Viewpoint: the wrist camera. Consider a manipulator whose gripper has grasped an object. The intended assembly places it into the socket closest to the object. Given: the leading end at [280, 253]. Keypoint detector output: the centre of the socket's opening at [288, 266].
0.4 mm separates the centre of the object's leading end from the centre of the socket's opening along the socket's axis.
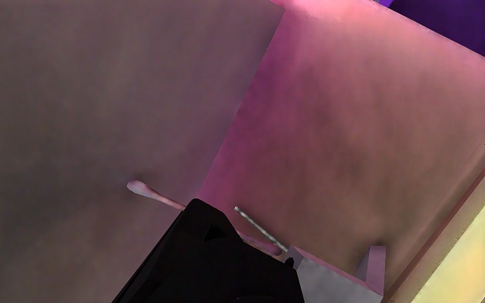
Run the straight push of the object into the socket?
Not yet. Swing the object's back end 11° away from the camera, pivoting on its leading end. Shift the object 3.4 mm down in the image and 9.0 mm towards the camera. Then guide it straight in.
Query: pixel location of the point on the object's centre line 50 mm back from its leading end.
[181, 207]
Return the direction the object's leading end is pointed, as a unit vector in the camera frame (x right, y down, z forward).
[0.76, 0.44, 0.48]
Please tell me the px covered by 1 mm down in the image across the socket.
2.6
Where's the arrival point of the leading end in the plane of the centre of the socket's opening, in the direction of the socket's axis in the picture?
[281, 253]
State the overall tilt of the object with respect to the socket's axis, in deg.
11°
